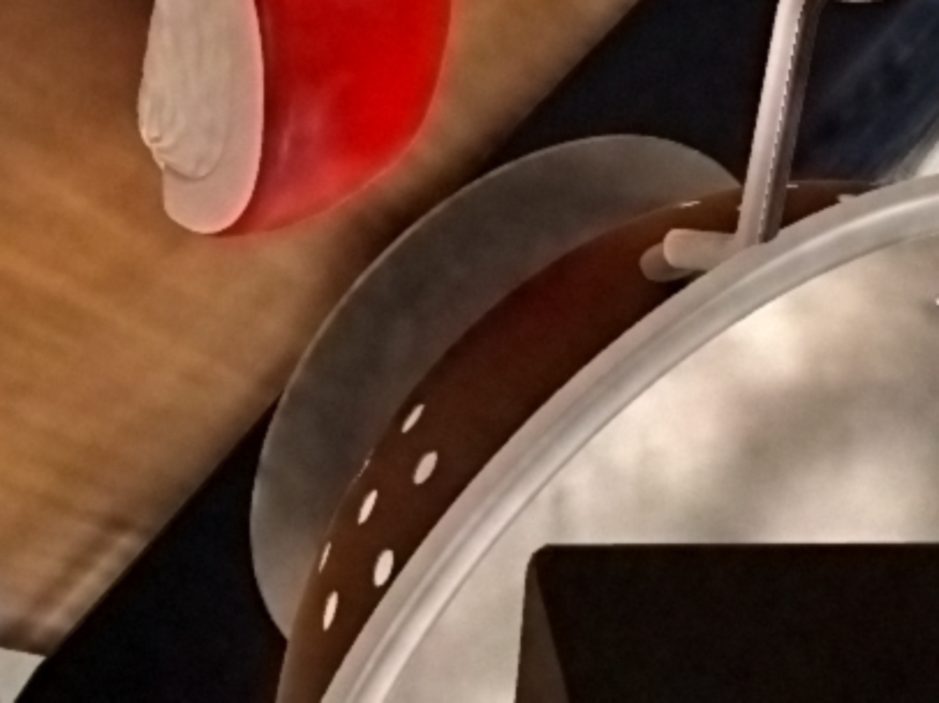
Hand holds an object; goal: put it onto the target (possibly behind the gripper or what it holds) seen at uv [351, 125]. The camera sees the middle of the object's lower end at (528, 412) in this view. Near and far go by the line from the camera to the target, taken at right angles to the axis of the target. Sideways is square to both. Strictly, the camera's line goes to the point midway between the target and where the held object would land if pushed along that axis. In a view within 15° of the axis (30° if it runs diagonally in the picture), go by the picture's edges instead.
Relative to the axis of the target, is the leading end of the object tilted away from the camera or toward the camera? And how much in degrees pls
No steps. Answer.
13 degrees away
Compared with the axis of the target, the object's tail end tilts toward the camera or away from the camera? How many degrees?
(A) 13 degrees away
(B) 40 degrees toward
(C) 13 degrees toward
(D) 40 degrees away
C
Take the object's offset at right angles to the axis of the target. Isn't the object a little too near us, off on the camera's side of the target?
Yes
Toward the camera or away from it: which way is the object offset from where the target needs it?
Toward
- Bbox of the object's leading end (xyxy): [247, 131, 771, 682]
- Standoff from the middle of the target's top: 38.8 mm
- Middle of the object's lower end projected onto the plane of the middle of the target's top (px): (309, 143)
